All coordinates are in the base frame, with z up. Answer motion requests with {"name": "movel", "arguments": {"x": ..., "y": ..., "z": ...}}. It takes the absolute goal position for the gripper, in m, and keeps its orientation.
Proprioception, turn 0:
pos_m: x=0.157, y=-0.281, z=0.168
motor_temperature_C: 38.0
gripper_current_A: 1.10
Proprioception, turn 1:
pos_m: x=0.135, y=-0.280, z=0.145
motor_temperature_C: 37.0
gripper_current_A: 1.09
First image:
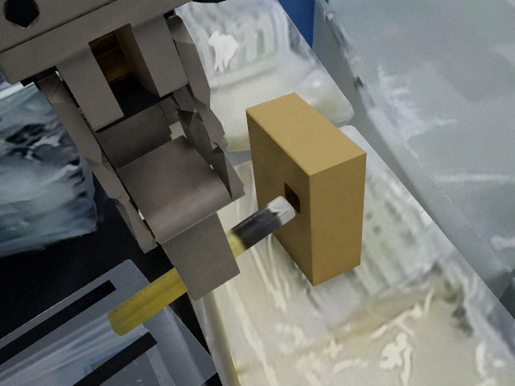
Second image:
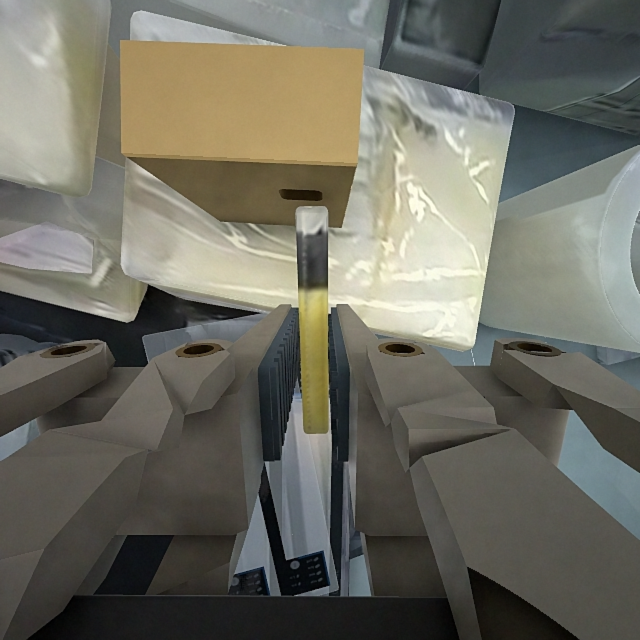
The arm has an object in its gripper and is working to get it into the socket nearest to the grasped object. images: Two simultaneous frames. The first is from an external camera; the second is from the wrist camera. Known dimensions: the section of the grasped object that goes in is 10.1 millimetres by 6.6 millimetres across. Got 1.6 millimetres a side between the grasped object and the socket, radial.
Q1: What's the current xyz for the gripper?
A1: x=0.135, y=-0.280, z=0.145
